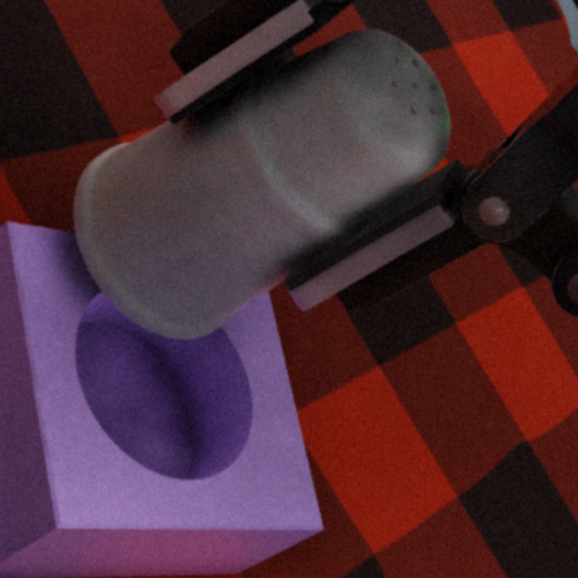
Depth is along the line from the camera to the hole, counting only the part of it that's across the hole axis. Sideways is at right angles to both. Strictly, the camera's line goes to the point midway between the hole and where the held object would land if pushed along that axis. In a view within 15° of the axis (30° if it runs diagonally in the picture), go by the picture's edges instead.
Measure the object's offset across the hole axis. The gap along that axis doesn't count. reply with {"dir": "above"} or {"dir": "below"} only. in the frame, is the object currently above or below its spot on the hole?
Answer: {"dir": "above"}
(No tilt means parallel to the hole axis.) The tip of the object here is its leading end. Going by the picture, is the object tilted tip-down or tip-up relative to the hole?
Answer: tip-up
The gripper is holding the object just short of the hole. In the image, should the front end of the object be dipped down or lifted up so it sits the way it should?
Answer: down
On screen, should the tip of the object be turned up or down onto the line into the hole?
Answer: down
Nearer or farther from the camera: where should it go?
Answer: nearer
